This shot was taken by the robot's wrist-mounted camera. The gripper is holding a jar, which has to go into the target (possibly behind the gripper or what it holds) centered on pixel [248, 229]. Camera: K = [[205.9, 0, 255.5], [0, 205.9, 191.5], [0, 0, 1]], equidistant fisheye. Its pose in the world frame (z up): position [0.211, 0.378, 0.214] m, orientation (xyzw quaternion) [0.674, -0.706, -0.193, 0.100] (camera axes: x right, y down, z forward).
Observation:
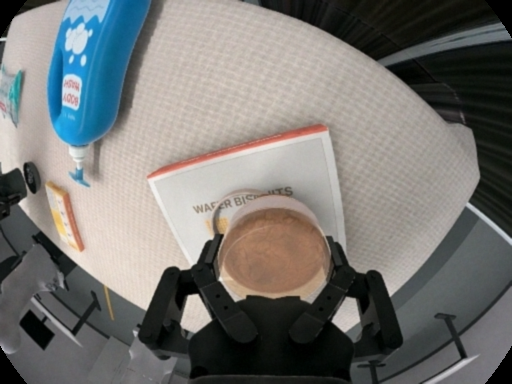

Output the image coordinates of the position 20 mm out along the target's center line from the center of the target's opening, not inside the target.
[245, 240]
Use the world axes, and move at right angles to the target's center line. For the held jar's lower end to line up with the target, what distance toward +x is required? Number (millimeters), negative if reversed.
-5
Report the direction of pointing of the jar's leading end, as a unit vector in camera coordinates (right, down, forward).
[0.07, -0.31, 0.95]
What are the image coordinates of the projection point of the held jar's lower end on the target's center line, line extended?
[247, 234]
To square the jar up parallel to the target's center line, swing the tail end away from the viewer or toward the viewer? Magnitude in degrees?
7° away
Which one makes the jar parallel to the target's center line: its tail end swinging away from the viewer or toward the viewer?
away
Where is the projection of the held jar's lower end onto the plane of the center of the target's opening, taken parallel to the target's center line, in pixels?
[273, 225]
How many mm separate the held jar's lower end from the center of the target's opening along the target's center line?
9 mm
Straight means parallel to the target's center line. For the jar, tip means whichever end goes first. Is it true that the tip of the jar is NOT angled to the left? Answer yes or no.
no
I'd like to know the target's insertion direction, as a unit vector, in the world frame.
[0.00, 0.00, -1.00]
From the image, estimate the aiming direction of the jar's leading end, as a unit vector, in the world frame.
[-0.11, 0.06, -0.99]
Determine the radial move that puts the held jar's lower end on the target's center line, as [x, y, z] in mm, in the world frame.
[-4.9, 26.2, 0.0]
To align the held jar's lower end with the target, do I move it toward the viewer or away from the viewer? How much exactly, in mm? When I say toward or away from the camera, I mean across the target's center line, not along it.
10 mm away
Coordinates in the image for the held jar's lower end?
[273, 230]
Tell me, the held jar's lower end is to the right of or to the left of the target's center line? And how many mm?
25 mm right
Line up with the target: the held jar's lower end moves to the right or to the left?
left
